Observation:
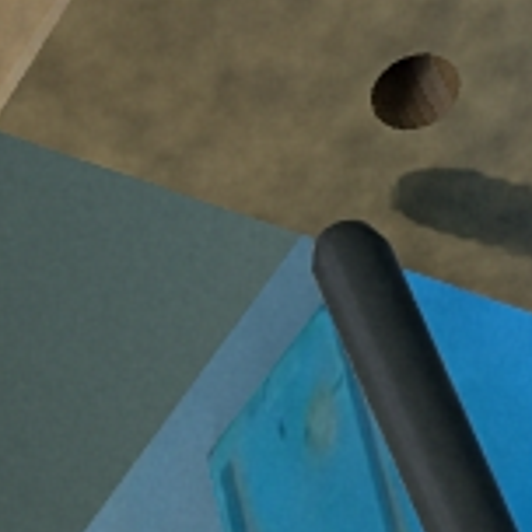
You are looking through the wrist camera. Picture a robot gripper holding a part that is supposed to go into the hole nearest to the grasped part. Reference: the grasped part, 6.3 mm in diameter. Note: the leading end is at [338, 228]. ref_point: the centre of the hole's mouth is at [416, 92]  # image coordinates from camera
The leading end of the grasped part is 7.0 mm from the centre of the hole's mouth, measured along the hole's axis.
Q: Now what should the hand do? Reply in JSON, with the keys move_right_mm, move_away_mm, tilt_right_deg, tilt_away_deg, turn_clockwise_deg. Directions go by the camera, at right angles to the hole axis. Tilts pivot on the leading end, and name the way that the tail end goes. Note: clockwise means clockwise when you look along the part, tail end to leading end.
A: {"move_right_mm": 10.0, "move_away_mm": -2.4, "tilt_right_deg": 2, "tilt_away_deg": -12, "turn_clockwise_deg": 0}
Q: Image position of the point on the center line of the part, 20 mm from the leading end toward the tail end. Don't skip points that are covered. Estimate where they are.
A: [434, 448]
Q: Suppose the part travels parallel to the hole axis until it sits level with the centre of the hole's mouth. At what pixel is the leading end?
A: [309, 167]
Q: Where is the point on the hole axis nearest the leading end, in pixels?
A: [447, 152]
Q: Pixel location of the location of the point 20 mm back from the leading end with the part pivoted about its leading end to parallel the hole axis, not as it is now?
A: [427, 418]
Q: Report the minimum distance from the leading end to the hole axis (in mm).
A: 10.3 mm
